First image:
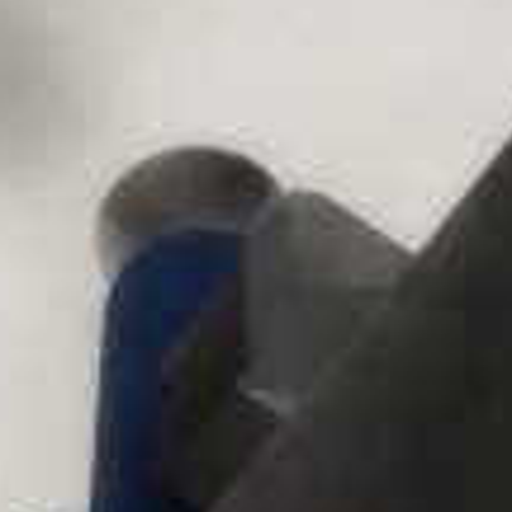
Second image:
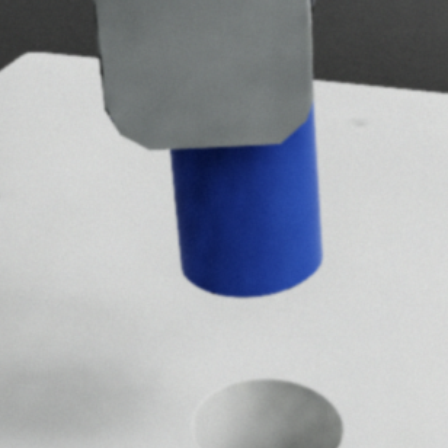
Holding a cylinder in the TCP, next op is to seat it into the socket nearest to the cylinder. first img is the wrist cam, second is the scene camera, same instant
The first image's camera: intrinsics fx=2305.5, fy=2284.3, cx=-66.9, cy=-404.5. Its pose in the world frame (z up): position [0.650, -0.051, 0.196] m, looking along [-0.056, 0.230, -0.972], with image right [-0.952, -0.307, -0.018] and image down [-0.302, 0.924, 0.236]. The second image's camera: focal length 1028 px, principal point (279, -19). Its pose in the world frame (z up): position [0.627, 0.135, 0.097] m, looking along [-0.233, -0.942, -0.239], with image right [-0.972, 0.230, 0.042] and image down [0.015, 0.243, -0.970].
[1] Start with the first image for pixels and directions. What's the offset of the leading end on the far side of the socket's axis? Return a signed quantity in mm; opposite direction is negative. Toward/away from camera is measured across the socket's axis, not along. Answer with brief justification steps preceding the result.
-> The first image: leading end at (207, 323), socket at (194, 238)
The second image: leading end at (252, 261), socket at (267, 424)
Let g be the gap along the axis, d the offset away from the first image's camera, and s the offset to the right in the first image
s ≈ -0.2 mm
In the first image it looks 6.3 mm out along the axis: 0.5 g + 0.87 d = 6.3
In the second image it looks 16.5 mm out along the axis: 0.8 g - 0.44 d + 0.41 s = 16.5
Solving: g = 18.8 mm, d = -3.5 mm
Answer: -3.5

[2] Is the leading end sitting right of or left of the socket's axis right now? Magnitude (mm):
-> 0.2 mm left

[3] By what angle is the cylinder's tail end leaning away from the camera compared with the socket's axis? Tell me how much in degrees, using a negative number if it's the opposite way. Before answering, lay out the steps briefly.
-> If it were straight, the cylinder would be seen about 32° from end-on
It's seen about 28° from end-on
Its tail end leans 32 - 28 = 4° closer to the camera, so its leading end points farther from the camera
Answer: -4

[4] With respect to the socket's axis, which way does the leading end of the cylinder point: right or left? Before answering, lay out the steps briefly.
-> Leading end at (207, 323)
10 mm back along its center line: (208, 391)
If it were straight, that would be at (221, 398)
The difference has a component of 11.0 px left
At about 13.99 px/mm, that's 11.0 / 13.99 = 0.8 mm
Its tail end leans asin(0.8 / 10) = 5° that way, so its leading end points right
Answer: right
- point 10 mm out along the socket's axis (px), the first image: (206, 301)
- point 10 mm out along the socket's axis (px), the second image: (271, 346)
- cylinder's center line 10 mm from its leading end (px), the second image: (246, 179)
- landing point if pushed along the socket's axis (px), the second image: (246, 409)
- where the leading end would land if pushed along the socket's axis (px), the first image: (185, 201)

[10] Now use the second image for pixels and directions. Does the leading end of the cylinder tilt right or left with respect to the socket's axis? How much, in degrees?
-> 6° right

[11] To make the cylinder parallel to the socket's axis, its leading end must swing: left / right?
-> left
